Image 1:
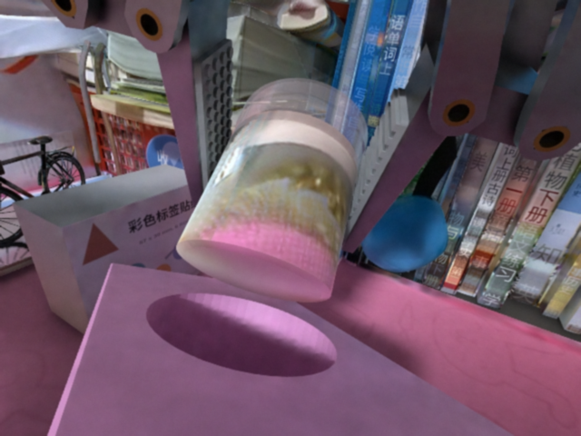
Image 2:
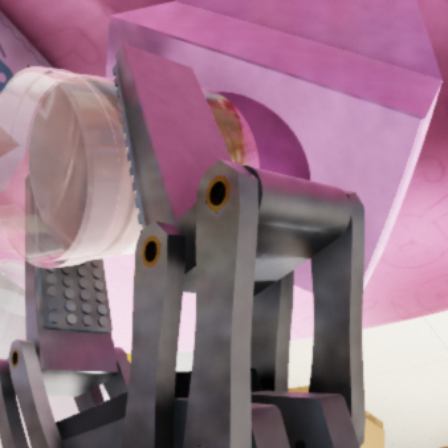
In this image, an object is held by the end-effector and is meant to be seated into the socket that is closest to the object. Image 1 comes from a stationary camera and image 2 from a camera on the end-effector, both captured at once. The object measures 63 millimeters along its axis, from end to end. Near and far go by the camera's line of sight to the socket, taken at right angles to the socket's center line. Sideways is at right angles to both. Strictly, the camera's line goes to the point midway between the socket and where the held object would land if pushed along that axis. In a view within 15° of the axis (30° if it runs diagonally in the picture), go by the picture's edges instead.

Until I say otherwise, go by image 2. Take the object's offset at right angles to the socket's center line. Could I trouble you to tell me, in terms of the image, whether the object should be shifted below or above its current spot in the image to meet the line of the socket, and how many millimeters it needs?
Below, 8 mm
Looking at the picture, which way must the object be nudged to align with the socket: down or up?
Down
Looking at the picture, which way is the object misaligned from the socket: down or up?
Up
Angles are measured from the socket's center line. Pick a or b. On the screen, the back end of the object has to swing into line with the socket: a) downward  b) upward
a
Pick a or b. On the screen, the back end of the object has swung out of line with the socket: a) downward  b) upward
b
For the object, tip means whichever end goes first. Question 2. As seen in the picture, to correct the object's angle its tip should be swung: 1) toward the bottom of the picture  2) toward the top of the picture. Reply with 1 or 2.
2
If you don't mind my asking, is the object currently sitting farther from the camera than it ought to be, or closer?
farther
